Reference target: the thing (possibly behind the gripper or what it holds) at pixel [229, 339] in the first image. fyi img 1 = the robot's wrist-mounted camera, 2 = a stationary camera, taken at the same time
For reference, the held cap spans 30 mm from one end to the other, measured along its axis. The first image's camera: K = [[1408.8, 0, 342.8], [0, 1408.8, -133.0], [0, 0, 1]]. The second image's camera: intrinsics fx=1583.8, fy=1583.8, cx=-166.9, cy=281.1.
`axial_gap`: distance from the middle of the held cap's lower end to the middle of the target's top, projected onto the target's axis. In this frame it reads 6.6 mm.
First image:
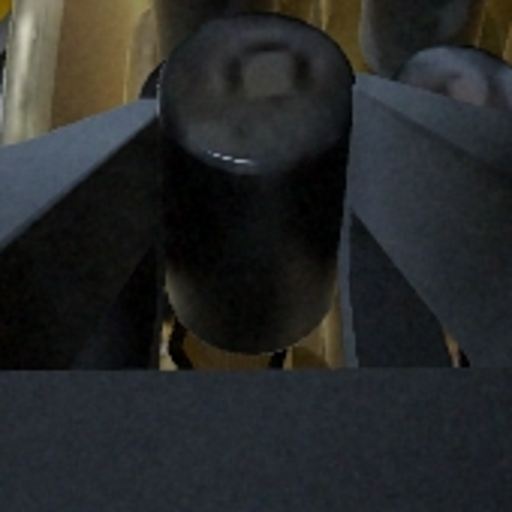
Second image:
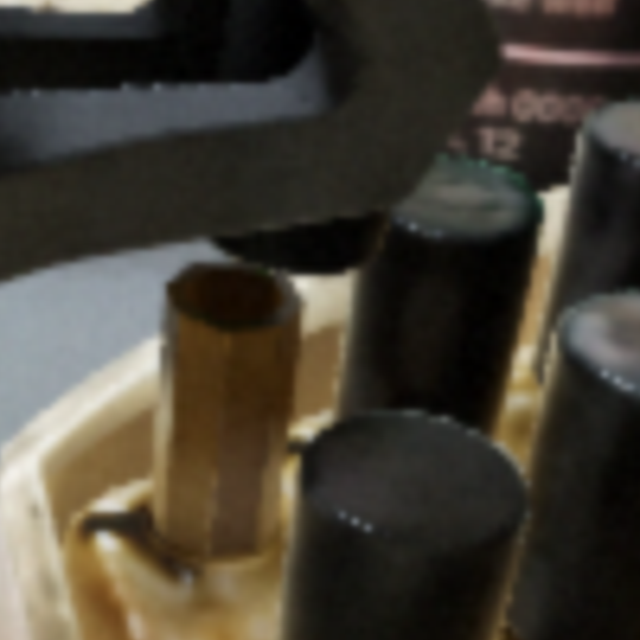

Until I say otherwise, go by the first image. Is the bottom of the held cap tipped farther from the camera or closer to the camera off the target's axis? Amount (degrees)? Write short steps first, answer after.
Bottom at [252, 279]
20 mm back along its center line: [256, 153]
If it were straight, that would be at [250, 175]
The difference has a component of 21.6 px farther from the camera
At about 10.94 px/mm, that's 21.6 / 10.94 = 2.0 mm
Its top leans asin(2.0 / 20) = 6° that way, so its bottom points closer to the camera
Answer: 6° closer
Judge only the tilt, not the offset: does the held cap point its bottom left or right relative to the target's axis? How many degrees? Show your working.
Bottom at [252, 279]
20 mm back along its center line: [256, 153]
If it were straight, that would be at [250, 175]
The difference has a component of 7.2 px right
At about 12.23 px/mm, that's 7.2 / 12.23 = 0.6 mm
Its top leans asin(0.6 / 20) = 2° that way, so its bottom points left
Answer: 2° left
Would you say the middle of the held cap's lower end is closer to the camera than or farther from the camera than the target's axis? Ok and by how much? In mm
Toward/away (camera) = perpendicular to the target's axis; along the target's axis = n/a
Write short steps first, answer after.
The first image: bottom at [252, 279], target at [229, 339]
The second image: bottom at [284, 232], target at [233, 293]
Let g be the gap along the axis, d the offset away from the first image's camera, and s the offset to the right in the first image
s ≈ 2.4 mm
In the first image it looks 5.0 mm out along the axis: 0.38 g + 0.93 d - 0.02 s = 5.0
In the second image it looks 5.5 mm out along the axis: 0.84 g + 0.33 d - 0.43 s = 5.5
Solving: g = 6.7 mm, d = 2.7 mm
Answer: 2.7 mm farther
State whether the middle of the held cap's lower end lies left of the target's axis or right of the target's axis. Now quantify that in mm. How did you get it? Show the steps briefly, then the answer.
Bottom at [252, 279], target at [229, 339]
Gap along the axis ≈ 6.6 mm
Pushed straight on, it lands at [253, 309]
Its miss has a component of 25.2 px right
Scale that way ≈ 10.55 px/mm
Offset = 25.2 / 10.55 = 2.4 mm
Answer: 2.4 mm right
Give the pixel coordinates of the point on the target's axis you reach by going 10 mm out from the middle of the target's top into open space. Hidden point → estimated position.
[226, 295]
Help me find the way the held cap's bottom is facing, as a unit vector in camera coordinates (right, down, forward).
[-0.06, 0.72, 0.69]
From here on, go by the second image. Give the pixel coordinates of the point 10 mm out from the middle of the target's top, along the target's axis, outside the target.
[243, 193]
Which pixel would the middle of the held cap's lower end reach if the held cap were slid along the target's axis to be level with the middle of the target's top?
[276, 299]
